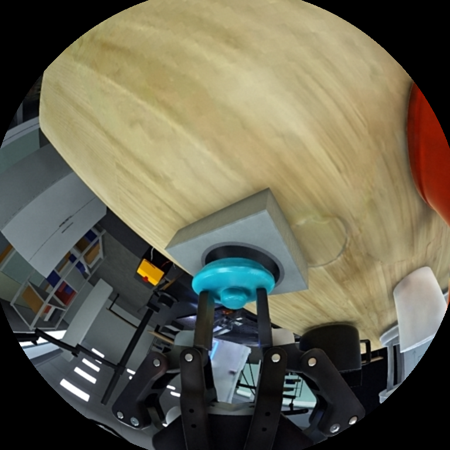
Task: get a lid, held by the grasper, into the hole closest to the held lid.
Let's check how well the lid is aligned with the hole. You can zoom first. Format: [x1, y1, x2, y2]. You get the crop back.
[170, 190, 330, 350]
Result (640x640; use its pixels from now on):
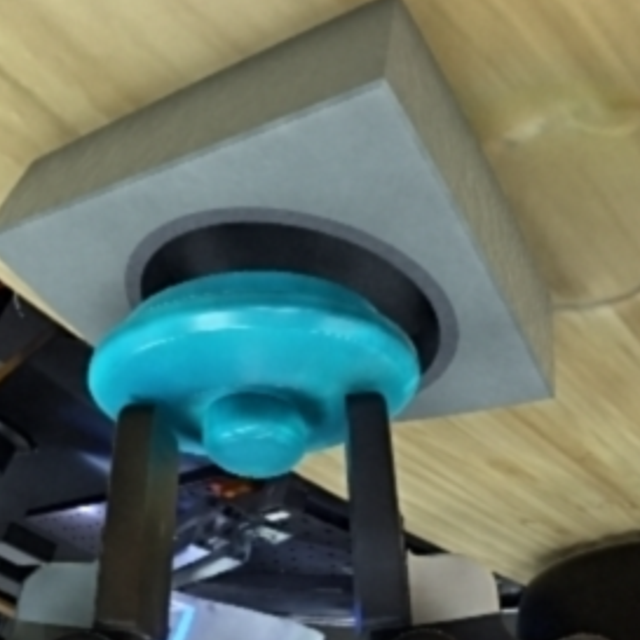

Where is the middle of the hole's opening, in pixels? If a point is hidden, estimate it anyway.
[284, 328]

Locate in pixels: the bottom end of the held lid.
[252, 347]

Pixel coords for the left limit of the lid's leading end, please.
[118, 337]

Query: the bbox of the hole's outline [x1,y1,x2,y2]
[140, 222, 439, 404]

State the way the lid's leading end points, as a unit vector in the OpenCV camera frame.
[0.02, -0.66, 0.75]

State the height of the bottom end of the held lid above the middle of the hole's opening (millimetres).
6.8 mm

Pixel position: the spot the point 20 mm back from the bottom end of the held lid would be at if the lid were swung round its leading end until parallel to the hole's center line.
[221, 443]

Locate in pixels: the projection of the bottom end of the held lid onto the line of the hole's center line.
[276, 358]

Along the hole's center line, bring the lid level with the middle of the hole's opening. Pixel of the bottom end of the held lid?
[262, 317]

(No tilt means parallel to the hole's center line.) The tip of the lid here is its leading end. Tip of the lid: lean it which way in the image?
Right

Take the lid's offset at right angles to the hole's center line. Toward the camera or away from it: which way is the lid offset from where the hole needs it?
Toward
